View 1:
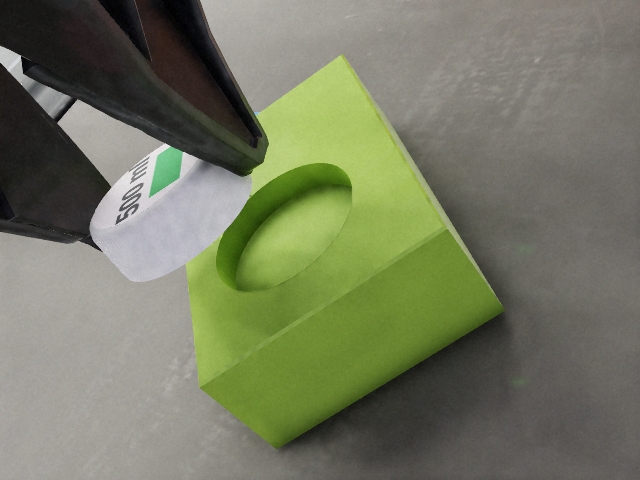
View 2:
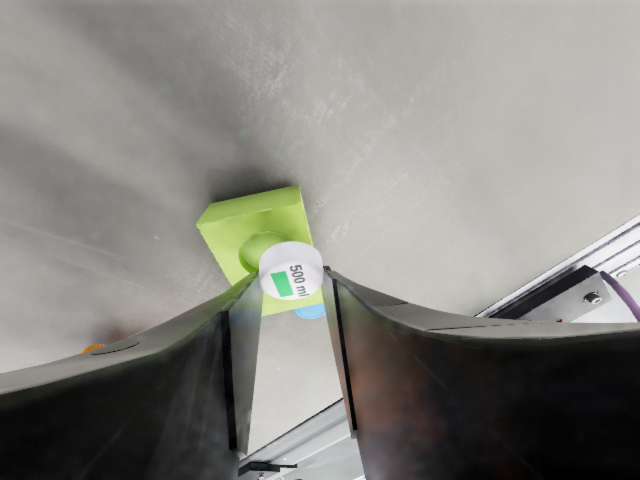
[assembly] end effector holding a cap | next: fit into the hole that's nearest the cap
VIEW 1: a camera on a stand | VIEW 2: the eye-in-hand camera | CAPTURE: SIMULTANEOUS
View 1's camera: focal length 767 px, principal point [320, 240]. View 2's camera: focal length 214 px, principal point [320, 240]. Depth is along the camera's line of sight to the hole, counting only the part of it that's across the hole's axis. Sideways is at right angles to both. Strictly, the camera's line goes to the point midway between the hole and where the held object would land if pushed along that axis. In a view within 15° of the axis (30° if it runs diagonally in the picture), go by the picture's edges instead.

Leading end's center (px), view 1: [187, 223]
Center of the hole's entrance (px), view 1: [281, 224]
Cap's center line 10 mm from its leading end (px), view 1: [156, 187]
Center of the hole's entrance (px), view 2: [269, 256]
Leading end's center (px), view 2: [291, 264]
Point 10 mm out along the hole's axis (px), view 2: [268, 267]
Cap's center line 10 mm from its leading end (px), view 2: [292, 279]
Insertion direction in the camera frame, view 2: [-0.13, -0.55, 0.83]
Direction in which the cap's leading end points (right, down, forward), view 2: [-0.13, -0.66, 0.74]
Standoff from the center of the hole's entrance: 16 mm
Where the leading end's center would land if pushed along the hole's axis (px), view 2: [290, 247]
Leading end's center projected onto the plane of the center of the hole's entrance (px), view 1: [232, 267]
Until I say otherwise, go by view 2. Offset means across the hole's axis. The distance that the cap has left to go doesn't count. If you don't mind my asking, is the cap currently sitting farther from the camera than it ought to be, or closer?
closer
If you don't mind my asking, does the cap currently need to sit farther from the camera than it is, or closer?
farther
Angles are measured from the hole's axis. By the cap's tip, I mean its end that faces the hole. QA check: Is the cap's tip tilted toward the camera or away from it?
The tip is tilted 8° toward the camera.
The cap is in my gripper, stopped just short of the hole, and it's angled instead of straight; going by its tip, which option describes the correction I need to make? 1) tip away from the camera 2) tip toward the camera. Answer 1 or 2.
1
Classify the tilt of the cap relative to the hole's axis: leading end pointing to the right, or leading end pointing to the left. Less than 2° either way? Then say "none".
none
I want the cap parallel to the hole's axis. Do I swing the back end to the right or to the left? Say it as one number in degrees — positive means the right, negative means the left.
-1
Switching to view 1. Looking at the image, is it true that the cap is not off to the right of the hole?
Yes
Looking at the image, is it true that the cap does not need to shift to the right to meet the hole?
No
